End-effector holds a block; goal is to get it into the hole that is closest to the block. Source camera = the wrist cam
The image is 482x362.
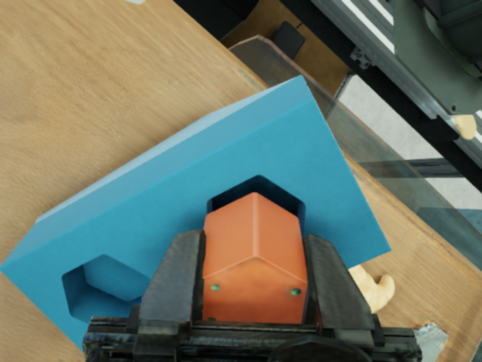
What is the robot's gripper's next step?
Tilt the block's back end 4 degrees toward the camera, pivoting on its leading end. Shift the block 2 mm right and 4 mm toward the camera. Then guide it straight in.
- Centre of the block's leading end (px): [252, 237]
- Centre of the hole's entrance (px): [256, 226]
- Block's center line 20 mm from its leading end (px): [252, 269]
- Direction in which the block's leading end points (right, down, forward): [0.02, -0.50, 0.87]
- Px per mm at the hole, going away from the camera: 2.0
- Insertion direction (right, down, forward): [0.02, -0.44, 0.90]
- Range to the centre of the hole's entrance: 18.3 cm
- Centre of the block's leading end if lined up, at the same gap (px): [256, 228]
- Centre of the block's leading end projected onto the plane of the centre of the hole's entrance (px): [252, 234]
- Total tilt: 4 degrees
